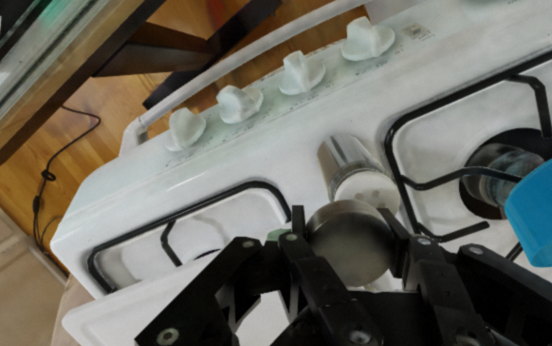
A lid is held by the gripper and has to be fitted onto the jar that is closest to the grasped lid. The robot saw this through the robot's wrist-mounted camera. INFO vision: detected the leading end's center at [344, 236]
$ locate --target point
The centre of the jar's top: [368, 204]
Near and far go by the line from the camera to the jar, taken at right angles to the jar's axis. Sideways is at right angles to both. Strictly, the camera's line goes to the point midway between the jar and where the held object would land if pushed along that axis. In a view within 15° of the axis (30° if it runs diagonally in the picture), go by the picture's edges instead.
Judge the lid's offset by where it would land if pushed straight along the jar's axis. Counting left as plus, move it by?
-18.9 mm
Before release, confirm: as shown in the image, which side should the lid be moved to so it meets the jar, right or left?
Right
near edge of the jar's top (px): [356, 177]
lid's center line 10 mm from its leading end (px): [348, 247]
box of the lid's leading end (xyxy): [303, 198, 386, 270]
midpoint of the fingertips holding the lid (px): [337, 219]
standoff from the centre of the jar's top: 25.1 mm
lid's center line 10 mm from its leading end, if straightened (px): [348, 248]
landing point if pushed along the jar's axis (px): [336, 212]
